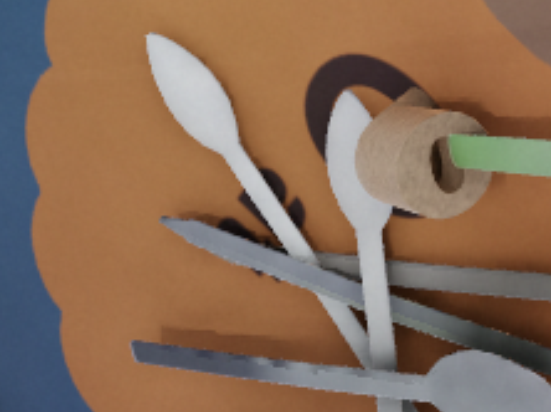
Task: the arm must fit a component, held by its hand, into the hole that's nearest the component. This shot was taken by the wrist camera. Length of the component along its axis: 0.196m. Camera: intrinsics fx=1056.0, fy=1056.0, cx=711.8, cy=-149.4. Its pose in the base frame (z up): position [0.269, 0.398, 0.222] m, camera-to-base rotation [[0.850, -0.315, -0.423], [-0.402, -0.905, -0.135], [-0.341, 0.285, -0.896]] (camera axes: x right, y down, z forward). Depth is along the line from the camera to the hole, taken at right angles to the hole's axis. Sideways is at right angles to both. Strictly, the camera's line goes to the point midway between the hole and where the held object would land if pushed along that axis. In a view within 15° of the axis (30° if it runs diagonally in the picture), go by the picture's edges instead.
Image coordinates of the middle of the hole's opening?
(447, 164)
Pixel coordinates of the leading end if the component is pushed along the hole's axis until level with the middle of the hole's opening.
(443, 148)
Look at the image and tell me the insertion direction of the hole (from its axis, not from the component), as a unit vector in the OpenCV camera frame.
[-0.59, 0.15, 0.79]
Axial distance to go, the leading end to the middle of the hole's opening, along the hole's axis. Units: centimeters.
0.66 cm
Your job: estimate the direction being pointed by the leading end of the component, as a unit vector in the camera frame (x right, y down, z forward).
[-0.73, 0.15, 0.67]
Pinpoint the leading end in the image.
(453, 150)
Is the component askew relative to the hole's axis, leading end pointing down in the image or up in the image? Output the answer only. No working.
down
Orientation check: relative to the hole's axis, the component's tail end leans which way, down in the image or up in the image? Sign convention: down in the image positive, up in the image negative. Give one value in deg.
-4
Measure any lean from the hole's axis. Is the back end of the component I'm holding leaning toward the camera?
No.
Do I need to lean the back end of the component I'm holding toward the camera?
Yes.
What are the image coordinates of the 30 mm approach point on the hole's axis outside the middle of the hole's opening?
(498, 176)
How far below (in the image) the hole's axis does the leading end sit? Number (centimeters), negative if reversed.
-0.36
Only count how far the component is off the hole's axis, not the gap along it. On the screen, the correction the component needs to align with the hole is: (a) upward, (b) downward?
(b) downward
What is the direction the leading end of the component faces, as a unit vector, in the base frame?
[-0.95, 0.07, -0.31]
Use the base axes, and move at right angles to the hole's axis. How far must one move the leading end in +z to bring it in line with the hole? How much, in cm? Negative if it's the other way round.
+0.09
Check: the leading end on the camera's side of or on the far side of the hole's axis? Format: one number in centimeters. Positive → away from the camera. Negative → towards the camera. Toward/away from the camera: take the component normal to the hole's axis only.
-0.22
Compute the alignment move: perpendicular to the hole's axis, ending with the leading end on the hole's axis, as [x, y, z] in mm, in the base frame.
[-0.5, -4.1, 0.9]
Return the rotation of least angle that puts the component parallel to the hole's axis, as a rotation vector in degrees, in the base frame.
[-2, -10, 3]
